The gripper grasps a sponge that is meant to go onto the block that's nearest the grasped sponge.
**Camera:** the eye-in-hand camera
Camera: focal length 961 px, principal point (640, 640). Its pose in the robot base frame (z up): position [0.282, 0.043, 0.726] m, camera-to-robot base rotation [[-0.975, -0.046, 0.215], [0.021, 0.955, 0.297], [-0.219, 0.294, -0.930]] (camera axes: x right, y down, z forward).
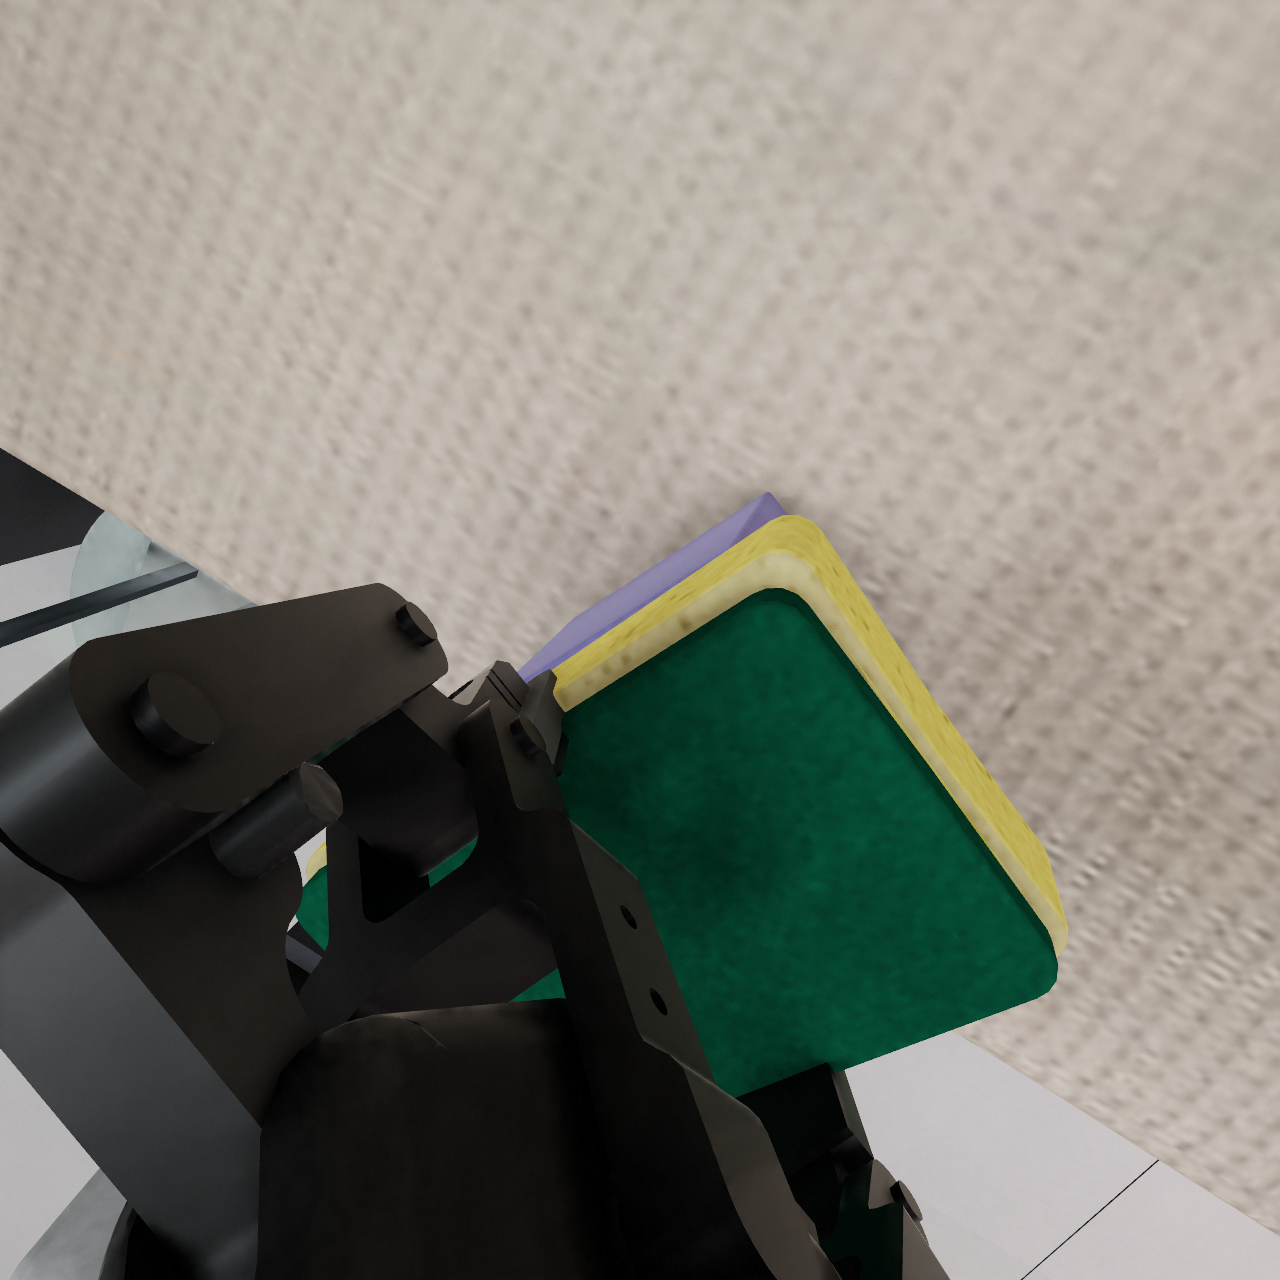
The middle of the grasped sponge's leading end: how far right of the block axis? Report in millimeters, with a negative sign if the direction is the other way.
0.7
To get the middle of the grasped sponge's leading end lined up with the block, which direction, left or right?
Left
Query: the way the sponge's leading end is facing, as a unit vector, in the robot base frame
[-0.01, -0.08, -1.00]
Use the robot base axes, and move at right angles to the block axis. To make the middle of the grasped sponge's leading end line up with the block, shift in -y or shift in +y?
+y
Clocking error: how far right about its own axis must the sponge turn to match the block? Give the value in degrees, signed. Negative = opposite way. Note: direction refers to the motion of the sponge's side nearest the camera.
1
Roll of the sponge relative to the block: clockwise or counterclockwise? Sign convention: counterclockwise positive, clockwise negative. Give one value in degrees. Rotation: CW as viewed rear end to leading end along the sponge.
1
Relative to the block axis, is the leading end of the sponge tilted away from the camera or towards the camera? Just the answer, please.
Towards
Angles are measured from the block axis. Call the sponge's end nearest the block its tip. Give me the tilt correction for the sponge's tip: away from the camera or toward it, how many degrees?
Away from the camera, 4°
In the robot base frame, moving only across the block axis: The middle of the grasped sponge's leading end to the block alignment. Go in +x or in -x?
+x
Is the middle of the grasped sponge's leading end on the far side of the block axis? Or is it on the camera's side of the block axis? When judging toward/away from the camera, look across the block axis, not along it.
Camera's side
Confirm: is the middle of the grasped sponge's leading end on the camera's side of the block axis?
Yes
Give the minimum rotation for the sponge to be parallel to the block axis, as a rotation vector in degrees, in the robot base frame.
[4, 0, 0]
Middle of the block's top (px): (696, 763)
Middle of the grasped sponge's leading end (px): (674, 829)
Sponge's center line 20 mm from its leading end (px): (650, 898)
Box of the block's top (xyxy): [472, 532, 939, 959]
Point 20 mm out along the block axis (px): (680, 805)
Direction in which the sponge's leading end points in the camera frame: [0.22, -0.37, 0.90]
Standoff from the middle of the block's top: 36.9 mm
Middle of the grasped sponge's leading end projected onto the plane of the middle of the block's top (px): (706, 746)
